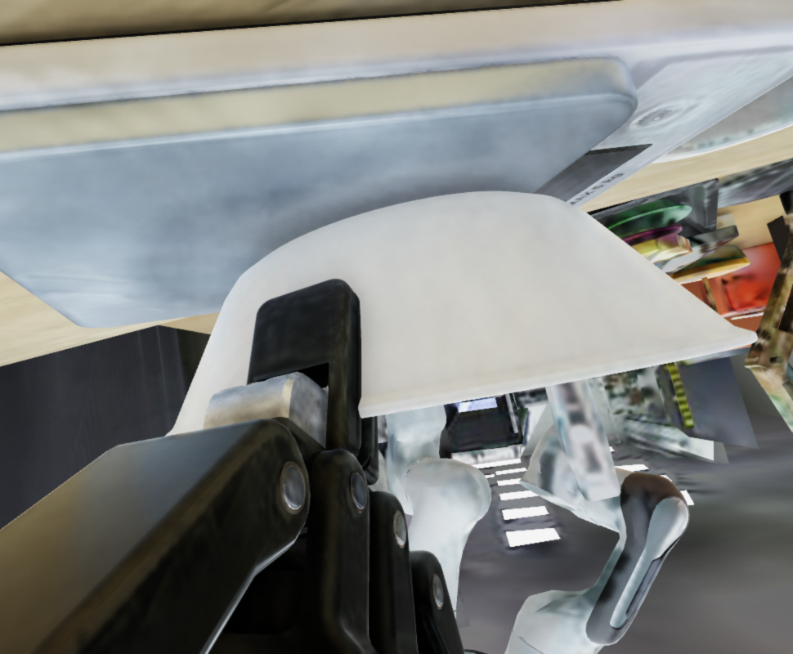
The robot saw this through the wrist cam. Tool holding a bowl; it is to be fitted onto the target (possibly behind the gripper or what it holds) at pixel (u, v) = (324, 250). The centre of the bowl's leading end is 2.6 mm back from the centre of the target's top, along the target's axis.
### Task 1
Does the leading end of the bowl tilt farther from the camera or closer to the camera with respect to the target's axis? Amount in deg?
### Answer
1.1° closer

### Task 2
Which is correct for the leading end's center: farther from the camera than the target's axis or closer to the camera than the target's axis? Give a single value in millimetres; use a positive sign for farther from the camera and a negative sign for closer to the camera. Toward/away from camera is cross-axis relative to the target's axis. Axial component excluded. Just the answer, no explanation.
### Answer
5.8

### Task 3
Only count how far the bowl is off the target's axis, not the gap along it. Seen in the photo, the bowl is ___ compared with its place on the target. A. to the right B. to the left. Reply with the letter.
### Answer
A

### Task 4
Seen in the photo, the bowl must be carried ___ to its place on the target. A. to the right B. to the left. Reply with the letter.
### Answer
B
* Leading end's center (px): (388, 249)
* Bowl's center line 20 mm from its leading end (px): (401, 309)
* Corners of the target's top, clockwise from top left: (87, 152), (675, 89), (410, 286), (170, 322)
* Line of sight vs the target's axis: 73.2°
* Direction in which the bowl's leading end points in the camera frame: [-0.18, -0.97, 0.15]
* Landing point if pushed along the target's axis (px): (386, 241)
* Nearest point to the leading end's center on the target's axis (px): (326, 258)
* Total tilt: 1.1°
